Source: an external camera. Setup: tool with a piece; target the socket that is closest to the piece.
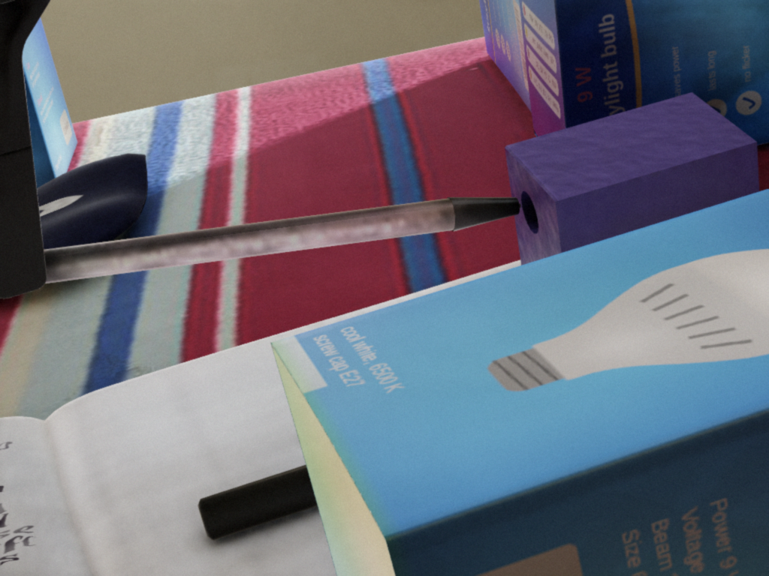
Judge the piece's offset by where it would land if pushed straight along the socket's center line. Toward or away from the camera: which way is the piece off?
Toward the camera
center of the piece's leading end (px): [520, 205]
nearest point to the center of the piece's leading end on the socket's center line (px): [520, 215]
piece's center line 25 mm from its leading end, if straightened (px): [419, 235]

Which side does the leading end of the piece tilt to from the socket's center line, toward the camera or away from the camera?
away

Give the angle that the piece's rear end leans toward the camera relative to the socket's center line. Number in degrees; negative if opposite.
3
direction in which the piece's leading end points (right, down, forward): [0.97, -0.13, 0.21]
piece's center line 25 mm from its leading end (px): [416, 218]
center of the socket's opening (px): [529, 212]
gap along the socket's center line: 2.4 mm

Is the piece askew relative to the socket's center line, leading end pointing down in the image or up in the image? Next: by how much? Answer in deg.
down, 9°

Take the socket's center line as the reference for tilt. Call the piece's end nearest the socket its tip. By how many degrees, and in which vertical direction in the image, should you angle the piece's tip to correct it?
9° up
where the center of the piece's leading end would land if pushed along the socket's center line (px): [530, 202]
